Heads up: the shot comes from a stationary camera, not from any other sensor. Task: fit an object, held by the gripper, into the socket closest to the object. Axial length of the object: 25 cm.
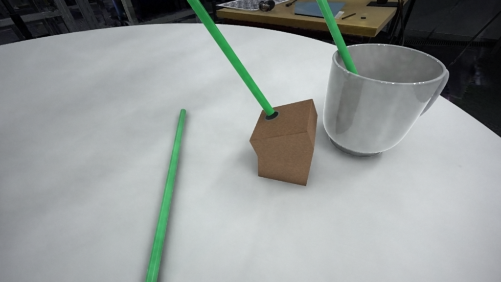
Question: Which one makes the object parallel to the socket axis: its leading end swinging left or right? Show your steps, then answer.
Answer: Leading end at [271, 113]
50 mm back along its center line: [240, 69]
If it were straight, that would be at [250, 65]
The difference has a component of 10.1 px left
At about 1.16 px/mm, that's 10.1 / 1.16 = 8.7 mm
Its back end leans asin(8.7 / 50) = 10° that way, so its leading end points right
Answer: left
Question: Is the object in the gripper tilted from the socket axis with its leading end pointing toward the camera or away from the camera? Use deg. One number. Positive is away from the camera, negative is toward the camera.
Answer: -12
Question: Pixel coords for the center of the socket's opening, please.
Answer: [271, 115]
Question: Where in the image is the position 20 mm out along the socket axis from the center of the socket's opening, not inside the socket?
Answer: [264, 98]
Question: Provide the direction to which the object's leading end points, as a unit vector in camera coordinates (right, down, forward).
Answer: [0.57, 0.75, 0.32]
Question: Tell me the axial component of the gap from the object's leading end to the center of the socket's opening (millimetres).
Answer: 2.5
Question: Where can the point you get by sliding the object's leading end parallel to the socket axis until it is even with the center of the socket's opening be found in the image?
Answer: [272, 115]
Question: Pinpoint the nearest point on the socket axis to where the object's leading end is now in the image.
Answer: [270, 113]
